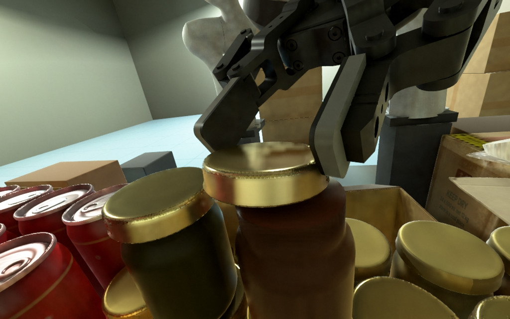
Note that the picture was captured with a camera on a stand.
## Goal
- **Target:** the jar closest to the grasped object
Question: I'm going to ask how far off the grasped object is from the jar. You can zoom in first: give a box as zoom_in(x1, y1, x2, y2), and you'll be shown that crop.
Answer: zoom_in(160, 69, 410, 319)
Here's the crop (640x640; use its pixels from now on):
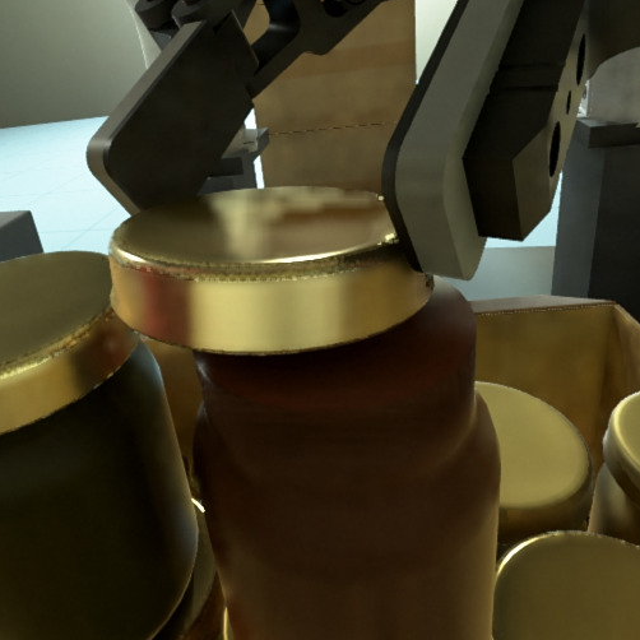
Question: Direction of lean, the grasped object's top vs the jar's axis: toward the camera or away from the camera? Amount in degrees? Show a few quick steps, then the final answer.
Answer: If it were straight, the grasped object would be seen about 63° from end-on
It's seen about 69° from end-on
Its top leans 69 - 63 = 6° away from the camera, so its lower end points toward the camera
Answer: 6° away
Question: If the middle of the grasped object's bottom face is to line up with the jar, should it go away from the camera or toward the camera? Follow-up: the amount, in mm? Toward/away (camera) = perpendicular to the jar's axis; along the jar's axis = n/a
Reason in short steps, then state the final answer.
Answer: Lower end at [269, 277], jar at [325, 313]
Gap along the axis ≈ 4.6 mm
Pushed straight on, it lands at [272, 301]
Its miss has a component of 17.5 px away from the camera
Scale that way ≈ 3.17 px/mm
Offset = 17.5 / 3.17 = 5.5 mm
Answer: 5.5 mm toward
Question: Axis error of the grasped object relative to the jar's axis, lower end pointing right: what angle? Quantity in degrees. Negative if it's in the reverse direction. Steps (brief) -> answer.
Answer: Lower end at [269, 277]
10 mm back along its center line: [265, 219]
If it were straight, that would be at [261, 221]
The difference has a component of 4.4 px right
At about 6.27 px/mm, that's 4.4 / 6.27 = 0.7 mm
Its top leans asin(0.7 / 10) = 4° that way, so its lower end points left
Answer: -4
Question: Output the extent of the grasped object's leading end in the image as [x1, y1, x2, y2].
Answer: [112, 234, 434, 357]
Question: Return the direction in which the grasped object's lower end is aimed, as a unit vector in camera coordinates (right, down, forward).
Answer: [0.07, 0.96, 0.27]
